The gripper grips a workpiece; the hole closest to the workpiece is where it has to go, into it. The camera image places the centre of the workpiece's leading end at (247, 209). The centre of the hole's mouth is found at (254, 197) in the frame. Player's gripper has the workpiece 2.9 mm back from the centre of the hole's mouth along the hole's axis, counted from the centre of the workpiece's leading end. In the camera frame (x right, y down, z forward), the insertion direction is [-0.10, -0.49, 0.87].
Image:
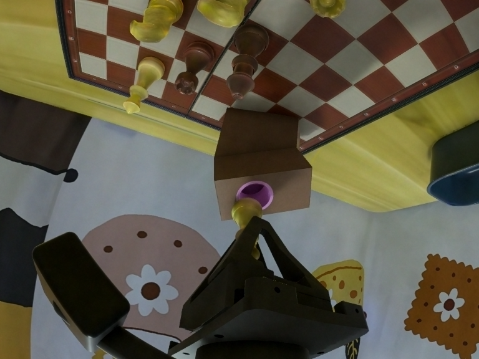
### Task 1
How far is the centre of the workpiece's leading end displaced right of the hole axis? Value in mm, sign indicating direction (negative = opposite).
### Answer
-8.7
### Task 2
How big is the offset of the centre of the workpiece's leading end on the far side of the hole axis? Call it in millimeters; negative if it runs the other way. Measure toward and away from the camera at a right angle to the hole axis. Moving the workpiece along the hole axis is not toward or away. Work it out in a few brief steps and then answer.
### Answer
Leading end at (247, 209), hole at (254, 197)
Gap along the axis ≈ 2.9 mm
Pushed straight in, it lands at (246, 207)
Its miss has a component of 7.7 px farther from the camera
Scale that way ≈ 0.95 px/mm
Offset = 7.7 / 0.95 = 8.1 mm
Final answer: 8.1
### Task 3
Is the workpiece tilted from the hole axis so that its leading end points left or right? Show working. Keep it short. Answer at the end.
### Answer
Leading end at (247, 209)
10 mm back along its center line: (247, 216)
If it were straight, that would be at (248, 216)
The difference has a component of 1.5 px left
At about 1.23 px/mm, that's 1.5 / 1.23 = 1.2 mm
Its tail end leans asin(1.2 / 10) = 7° that way, so its leading end points right
Final answer: right
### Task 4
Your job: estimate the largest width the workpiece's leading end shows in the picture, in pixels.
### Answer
29 px
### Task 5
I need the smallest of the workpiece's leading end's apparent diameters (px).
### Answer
23 px
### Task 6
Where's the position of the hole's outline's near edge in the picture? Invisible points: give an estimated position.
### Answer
(251, 184)
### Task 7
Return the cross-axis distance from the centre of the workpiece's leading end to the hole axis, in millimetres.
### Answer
11.9 mm
